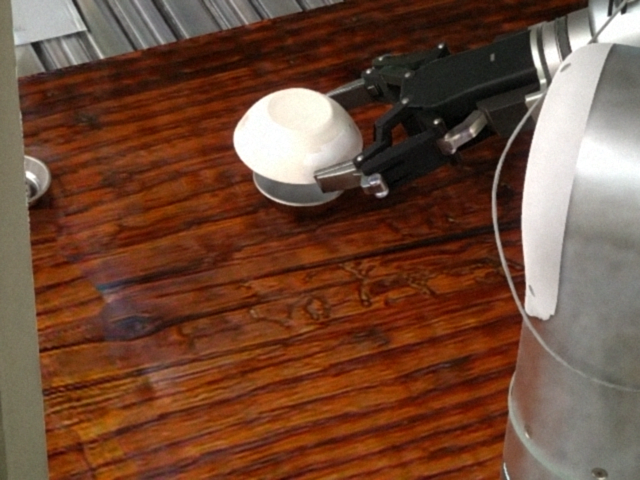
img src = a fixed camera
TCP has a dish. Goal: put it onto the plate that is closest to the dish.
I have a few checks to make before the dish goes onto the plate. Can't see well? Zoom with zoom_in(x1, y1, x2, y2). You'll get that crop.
zoom_in(180, 60, 370, 250)
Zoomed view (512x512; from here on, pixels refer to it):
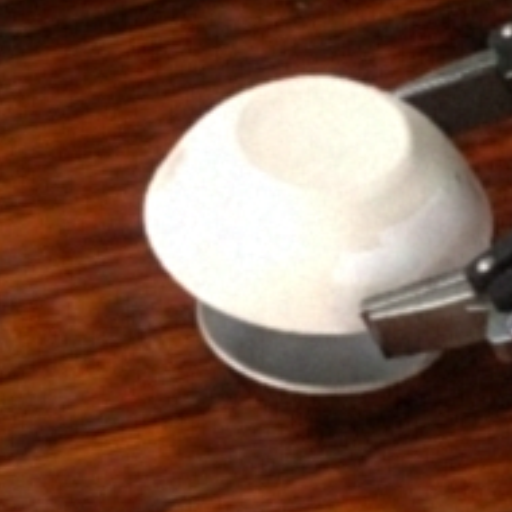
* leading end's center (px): (318, 219)
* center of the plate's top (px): (327, 307)
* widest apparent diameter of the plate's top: 262 px
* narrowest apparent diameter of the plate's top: 164 px
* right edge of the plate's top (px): (458, 311)
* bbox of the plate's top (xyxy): [196, 225, 457, 391]
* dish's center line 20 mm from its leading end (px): (319, 166)
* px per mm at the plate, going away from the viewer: 2.2
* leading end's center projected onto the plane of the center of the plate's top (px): (315, 316)
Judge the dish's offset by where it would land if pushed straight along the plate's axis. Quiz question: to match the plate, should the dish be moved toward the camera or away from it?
Away from it
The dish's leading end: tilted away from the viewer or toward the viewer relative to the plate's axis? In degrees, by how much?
2.7° away
